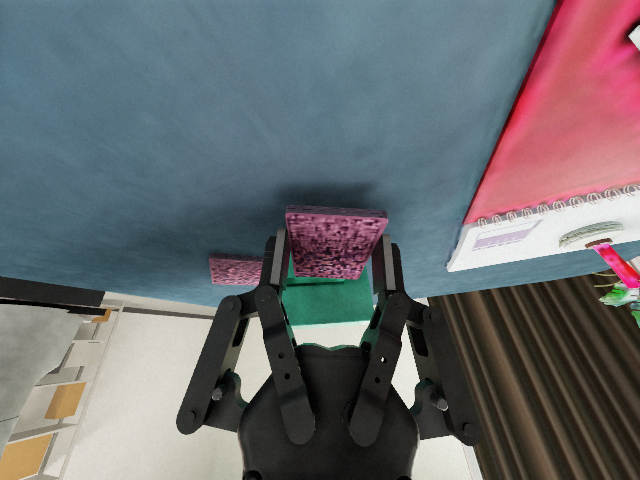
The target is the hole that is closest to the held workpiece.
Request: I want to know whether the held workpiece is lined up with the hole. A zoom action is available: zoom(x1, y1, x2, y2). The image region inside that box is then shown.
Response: zoom(250, 170, 390, 310)
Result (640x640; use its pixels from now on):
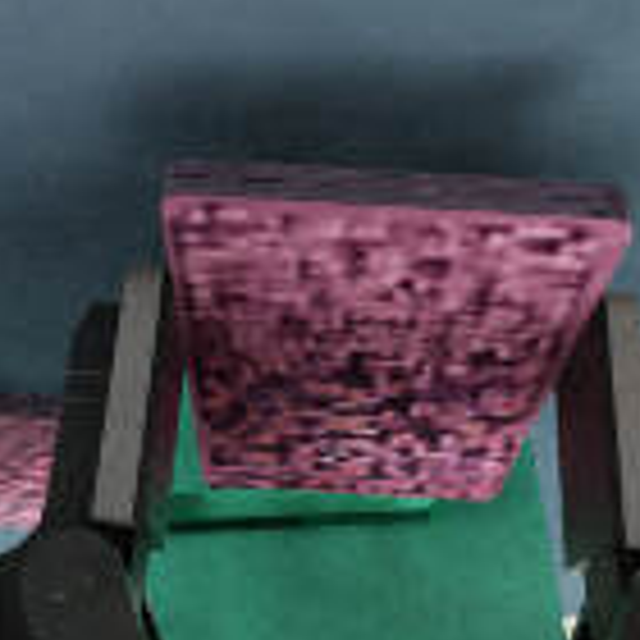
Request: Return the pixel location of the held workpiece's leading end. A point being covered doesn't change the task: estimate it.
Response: (349, 480)
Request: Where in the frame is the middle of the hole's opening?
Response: (307, 507)
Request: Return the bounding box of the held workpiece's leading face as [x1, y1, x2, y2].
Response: [205, 459, 491, 501]
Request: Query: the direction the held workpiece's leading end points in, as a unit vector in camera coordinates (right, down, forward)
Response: [-0.04, 0.55, 0.84]
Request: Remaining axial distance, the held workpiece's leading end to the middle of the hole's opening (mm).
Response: Can't tell exactly from this far: probably 3 to 25 mm. A closer look would settle it.
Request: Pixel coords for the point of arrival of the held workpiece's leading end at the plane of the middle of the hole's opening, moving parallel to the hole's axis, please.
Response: (342, 498)
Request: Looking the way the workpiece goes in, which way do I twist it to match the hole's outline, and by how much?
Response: Counterclockwise, 7°
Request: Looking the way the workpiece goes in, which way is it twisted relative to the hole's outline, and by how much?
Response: Clockwise, 7°
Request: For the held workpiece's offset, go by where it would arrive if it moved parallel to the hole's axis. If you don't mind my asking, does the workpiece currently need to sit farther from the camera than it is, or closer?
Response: closer
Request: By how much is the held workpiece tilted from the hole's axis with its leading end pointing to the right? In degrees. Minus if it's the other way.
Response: 4
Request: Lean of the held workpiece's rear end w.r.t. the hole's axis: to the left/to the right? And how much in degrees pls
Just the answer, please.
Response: Left, 4°
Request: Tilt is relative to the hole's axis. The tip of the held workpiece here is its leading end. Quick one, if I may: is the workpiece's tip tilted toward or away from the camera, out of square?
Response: Toward
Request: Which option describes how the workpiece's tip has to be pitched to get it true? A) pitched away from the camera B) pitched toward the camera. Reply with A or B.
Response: A
